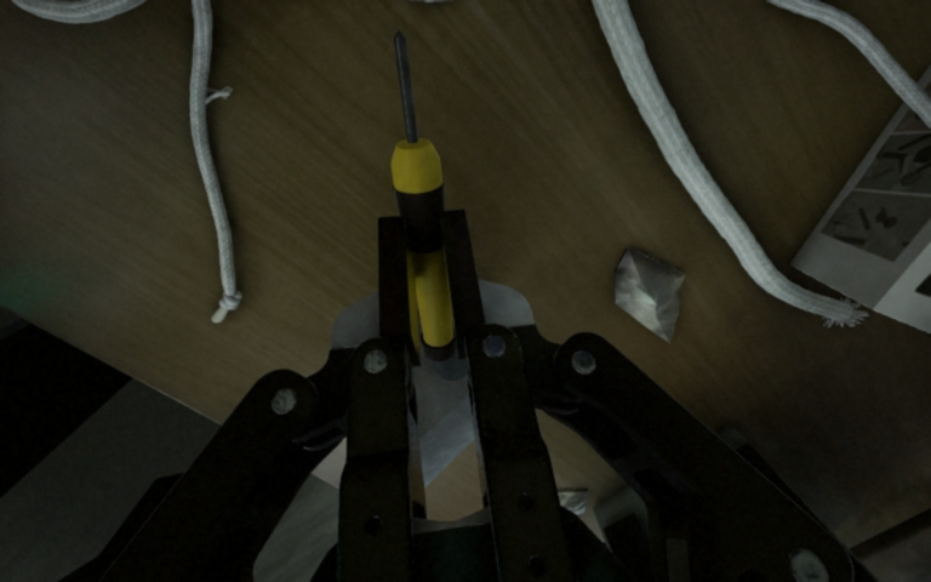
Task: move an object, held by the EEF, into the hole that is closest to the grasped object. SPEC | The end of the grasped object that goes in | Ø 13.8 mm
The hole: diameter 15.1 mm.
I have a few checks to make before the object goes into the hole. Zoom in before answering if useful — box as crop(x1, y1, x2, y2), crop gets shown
crop(340, 250, 510, 420)
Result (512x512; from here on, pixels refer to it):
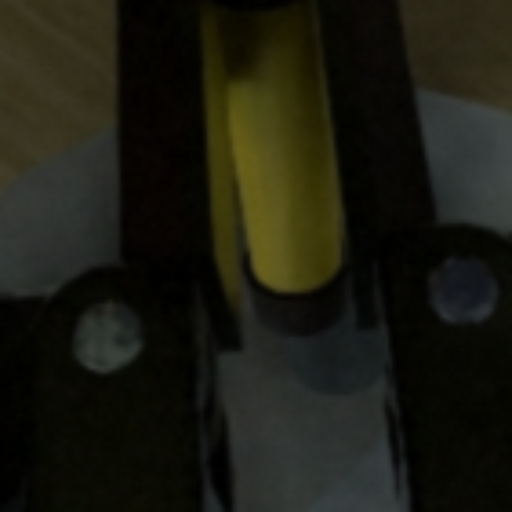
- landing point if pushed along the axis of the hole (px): (311, 336)
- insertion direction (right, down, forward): [0.10, 0.62, 0.78]
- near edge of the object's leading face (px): (313, 343)
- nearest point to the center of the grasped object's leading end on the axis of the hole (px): (334, 315)
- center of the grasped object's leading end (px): (303, 309)
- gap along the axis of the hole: 0.7 cm

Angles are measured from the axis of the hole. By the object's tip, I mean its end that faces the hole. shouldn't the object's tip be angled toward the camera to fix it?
no
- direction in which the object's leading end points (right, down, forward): [0.05, 0.78, 0.63]
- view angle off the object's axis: 43°
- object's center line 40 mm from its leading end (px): (270, 55)
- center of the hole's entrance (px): (341, 342)

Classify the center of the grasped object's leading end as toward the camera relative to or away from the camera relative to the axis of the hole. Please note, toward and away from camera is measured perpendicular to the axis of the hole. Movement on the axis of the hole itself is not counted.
away

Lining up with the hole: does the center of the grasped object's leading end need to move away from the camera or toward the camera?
toward

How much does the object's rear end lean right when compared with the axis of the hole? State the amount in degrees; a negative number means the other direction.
6
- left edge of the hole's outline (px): (286, 359)
